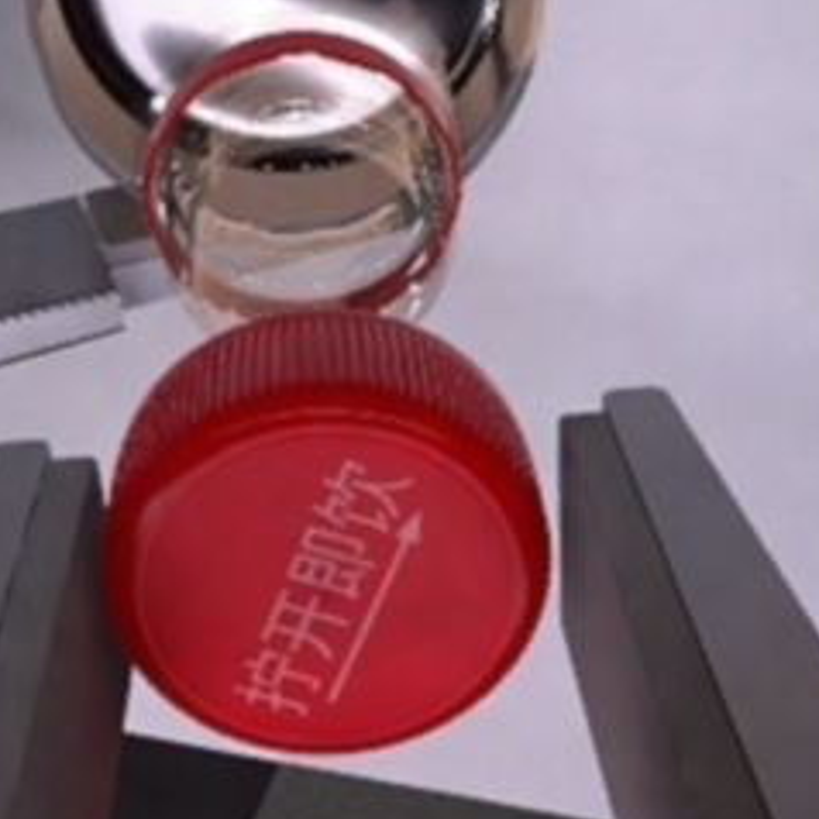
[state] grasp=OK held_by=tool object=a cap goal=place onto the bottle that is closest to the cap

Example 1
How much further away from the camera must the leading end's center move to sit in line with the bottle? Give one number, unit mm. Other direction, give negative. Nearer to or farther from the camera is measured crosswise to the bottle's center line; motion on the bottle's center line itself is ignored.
-0.5
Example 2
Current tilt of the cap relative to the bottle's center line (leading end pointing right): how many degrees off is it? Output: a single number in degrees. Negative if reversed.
+1
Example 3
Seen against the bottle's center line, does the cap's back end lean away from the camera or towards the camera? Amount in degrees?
Towards, 8°
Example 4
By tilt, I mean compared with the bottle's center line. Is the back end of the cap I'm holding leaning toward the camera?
Yes.
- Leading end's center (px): [324, 494]
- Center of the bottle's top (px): [308, 260]
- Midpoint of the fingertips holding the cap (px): [337, 539]
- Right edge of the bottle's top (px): [449, 249]
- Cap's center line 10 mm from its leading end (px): [328, 572]
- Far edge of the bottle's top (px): [317, 376]
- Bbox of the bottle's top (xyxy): [167, 131, 449, 374]
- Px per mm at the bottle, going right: 11.2
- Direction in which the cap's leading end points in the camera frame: [-0.05, -0.48, 0.87]
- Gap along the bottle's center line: 32.3 mm
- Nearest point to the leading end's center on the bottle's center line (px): [327, 488]
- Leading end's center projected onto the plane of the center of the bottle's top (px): [306, 265]
